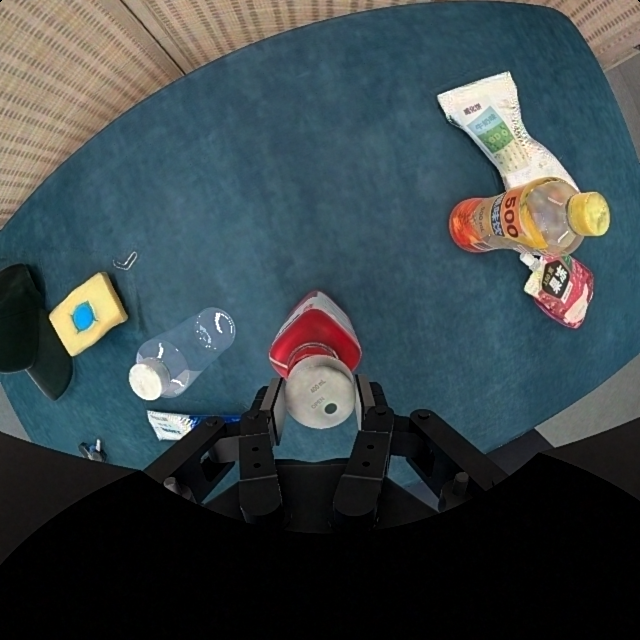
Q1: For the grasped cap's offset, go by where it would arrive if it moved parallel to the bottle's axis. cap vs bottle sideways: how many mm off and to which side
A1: 5.1 mm, right
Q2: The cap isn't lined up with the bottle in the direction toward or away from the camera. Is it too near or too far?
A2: Too near
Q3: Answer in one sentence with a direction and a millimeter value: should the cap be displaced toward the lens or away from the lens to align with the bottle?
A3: It should be displaced 2.9 mm away from the lens.
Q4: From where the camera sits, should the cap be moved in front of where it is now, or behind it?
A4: behind
